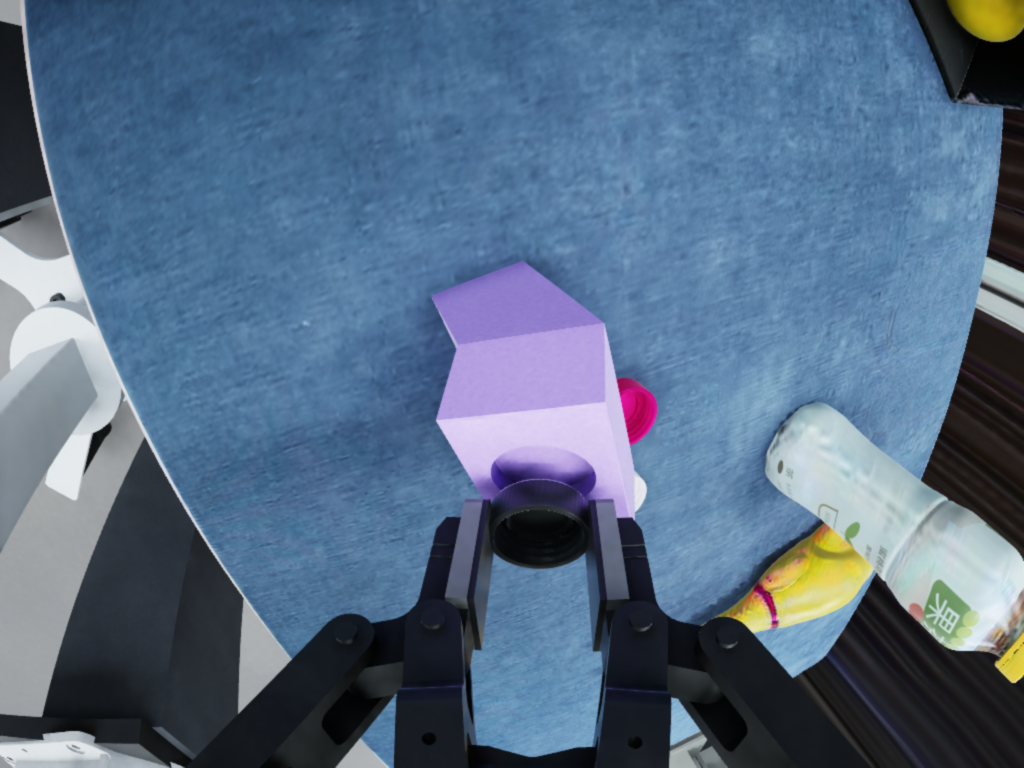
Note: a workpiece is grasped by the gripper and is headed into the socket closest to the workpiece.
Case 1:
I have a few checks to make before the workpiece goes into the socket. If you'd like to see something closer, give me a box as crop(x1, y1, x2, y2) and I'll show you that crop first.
crop(440, 390, 640, 590)
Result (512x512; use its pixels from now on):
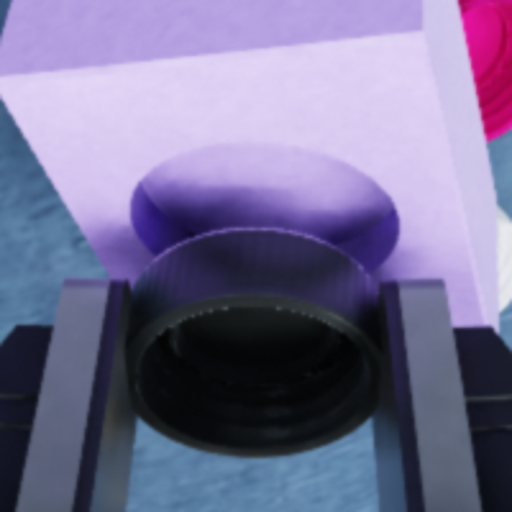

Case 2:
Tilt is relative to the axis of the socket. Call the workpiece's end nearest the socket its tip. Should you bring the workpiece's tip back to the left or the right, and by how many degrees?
The right, 4°

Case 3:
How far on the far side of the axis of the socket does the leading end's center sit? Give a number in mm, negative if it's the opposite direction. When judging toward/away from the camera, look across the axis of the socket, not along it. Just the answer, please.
10

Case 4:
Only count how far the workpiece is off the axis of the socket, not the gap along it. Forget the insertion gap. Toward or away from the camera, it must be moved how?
Toward the camera

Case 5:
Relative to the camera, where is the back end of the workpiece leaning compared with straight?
Toward the camera

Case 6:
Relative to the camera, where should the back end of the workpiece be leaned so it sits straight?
Away from the camera
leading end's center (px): (255, 311)
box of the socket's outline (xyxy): [130, 142, 399, 295]
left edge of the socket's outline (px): (129, 211)
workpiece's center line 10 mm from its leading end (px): (253, 380)
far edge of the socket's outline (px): (256, 294)
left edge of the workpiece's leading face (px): (126, 303)
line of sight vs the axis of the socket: 56 degrees
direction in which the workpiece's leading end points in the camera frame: [0.05, -0.57, 0.82]
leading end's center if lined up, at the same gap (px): (259, 267)
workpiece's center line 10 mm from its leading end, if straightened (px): (246, 389)
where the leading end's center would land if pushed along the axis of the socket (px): (259, 270)
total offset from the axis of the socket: 10 mm
